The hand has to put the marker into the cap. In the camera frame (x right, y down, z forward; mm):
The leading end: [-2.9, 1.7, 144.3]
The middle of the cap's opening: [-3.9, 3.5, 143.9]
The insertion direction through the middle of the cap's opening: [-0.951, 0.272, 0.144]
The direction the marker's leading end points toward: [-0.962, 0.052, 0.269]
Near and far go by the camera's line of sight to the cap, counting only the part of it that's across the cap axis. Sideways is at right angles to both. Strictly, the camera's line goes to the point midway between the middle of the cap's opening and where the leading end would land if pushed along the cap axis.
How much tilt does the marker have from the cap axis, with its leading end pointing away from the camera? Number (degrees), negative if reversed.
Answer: 8
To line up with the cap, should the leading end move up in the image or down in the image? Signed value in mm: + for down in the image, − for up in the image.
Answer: 1.5
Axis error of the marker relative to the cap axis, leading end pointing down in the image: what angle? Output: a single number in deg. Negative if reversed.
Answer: -12
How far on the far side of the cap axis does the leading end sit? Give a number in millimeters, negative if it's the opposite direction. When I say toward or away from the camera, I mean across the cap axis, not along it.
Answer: 0.6
